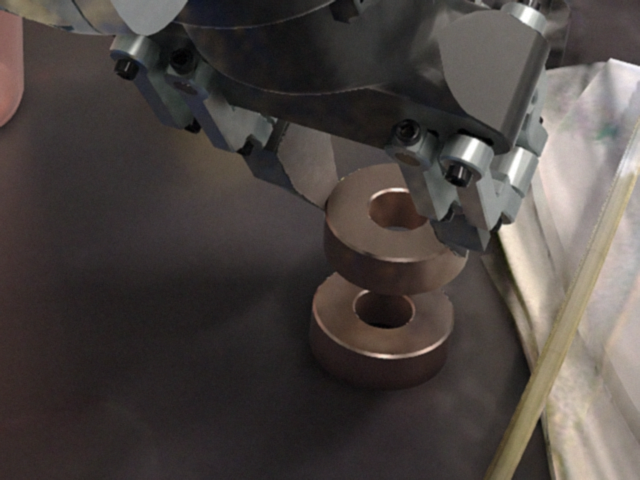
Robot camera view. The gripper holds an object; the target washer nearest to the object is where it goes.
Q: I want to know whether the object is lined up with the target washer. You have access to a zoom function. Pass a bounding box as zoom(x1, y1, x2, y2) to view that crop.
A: zoom(200, 100, 500, 400)
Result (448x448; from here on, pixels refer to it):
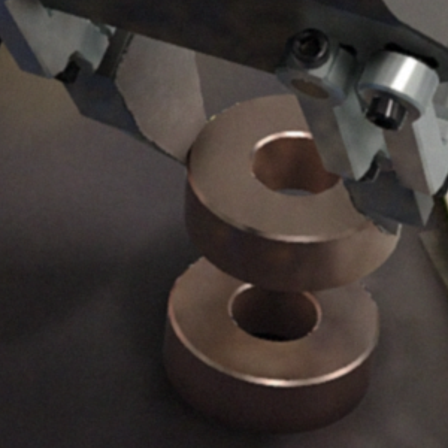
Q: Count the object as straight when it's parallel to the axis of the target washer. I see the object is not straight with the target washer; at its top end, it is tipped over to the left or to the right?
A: It is tipped to the left.
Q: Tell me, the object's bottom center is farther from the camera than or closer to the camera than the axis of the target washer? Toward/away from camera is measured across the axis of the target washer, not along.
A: farther
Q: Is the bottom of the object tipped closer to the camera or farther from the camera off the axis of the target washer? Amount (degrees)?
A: 4° farther
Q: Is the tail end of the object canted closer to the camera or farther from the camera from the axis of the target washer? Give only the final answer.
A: closer
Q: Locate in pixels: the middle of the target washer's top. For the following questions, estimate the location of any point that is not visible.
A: (274, 310)
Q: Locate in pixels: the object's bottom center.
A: (292, 218)
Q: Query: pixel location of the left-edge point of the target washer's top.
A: (168, 294)
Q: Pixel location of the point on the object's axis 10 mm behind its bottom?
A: (295, 178)
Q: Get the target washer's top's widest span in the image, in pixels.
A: 210
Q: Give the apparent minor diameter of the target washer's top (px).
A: 140
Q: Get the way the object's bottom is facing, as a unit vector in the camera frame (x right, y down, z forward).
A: [-0.03, 0.74, 0.68]
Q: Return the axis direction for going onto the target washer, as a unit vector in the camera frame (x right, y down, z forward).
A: [-0.09, 0.77, 0.63]
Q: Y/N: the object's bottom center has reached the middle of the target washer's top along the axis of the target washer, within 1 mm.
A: no
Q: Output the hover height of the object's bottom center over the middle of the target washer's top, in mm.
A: 19.8
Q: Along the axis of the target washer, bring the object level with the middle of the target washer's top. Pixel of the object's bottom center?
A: (280, 300)
